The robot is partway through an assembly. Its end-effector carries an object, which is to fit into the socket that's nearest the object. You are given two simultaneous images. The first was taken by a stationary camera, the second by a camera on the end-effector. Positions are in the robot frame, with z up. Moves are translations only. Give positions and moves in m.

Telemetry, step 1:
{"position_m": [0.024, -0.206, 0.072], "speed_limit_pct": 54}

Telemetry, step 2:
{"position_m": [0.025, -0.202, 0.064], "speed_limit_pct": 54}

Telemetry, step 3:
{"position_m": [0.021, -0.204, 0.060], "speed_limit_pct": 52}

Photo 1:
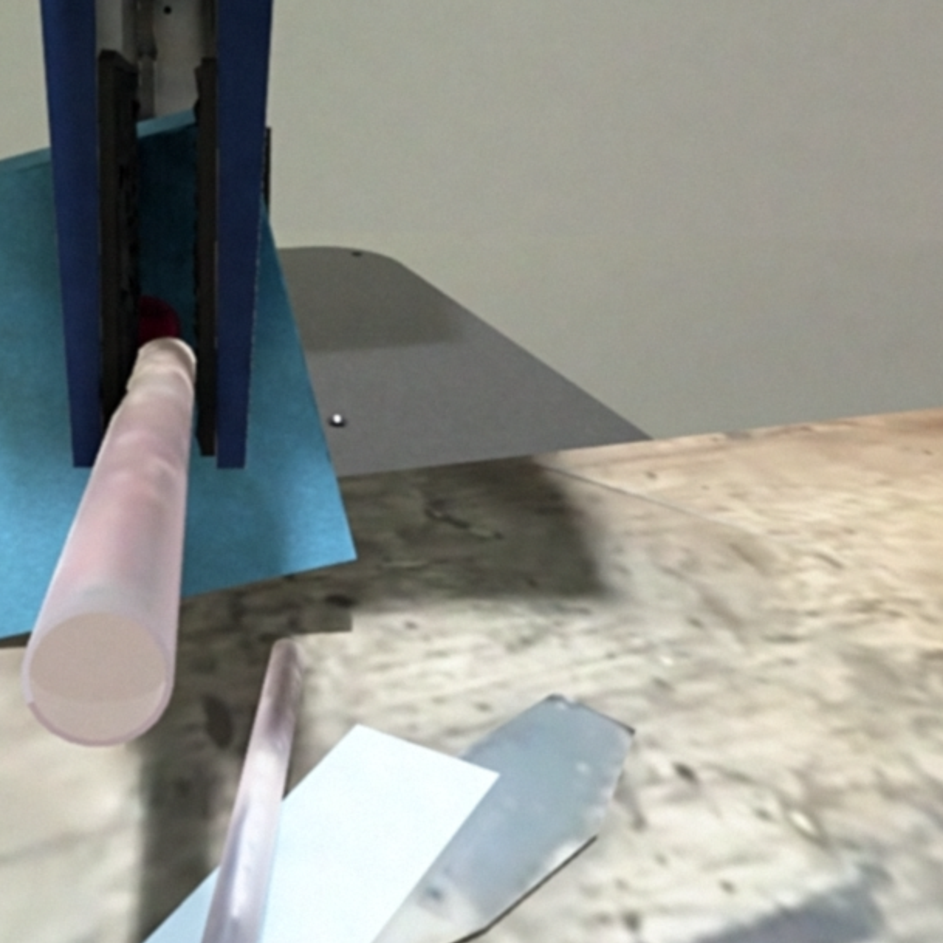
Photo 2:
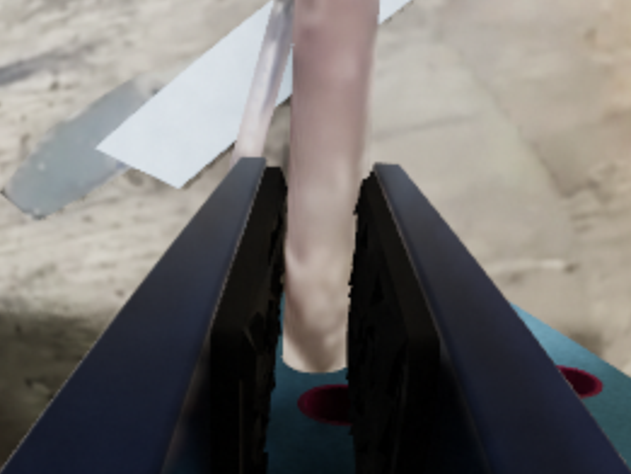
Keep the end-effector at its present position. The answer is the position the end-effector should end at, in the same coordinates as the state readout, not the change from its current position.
[0.021, -0.204, 0.060]

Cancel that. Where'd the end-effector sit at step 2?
[0.025, -0.202, 0.064]

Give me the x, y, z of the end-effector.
[0.021, -0.204, 0.060]
